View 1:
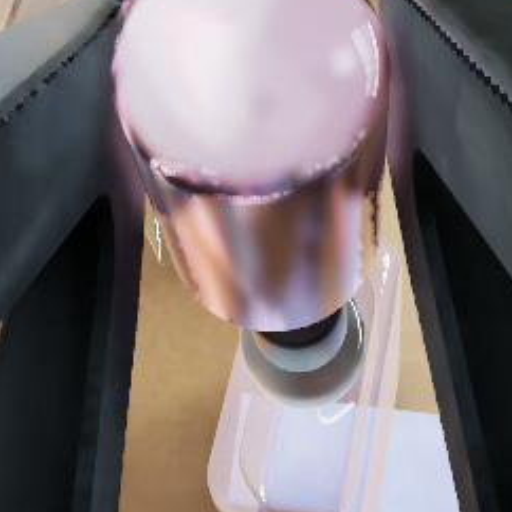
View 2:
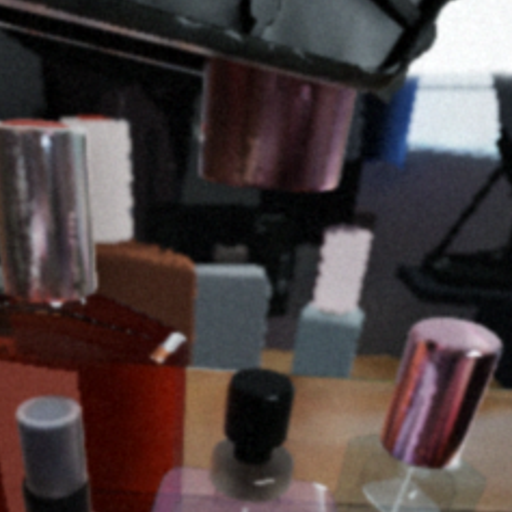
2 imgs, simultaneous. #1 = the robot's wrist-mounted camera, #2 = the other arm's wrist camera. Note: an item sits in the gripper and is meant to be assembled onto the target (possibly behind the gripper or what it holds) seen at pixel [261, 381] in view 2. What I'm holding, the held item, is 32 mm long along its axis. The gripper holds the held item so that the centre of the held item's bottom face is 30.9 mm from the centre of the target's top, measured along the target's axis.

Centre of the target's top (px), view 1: (293, 293)
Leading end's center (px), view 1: (272, 218)
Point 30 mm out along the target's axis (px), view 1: (272, 188)
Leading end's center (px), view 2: (268, 179)
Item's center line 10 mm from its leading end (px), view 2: (278, 91)
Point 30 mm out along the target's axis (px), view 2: (288, 187)
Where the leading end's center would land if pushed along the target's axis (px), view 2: (244, 381)
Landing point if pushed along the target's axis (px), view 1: (294, 321)
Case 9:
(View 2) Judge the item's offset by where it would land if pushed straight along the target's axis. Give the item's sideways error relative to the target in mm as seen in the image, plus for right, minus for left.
-2.9 mm
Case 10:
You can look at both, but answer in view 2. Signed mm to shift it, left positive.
-2.9 mm
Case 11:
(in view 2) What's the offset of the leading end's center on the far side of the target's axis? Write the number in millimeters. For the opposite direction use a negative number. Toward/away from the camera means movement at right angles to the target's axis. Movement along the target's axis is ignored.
-0.9
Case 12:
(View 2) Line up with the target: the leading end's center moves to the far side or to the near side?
Far side
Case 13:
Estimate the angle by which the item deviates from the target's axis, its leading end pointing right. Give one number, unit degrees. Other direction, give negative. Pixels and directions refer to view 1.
-1
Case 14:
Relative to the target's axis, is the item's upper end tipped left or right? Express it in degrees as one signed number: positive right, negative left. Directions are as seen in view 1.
1
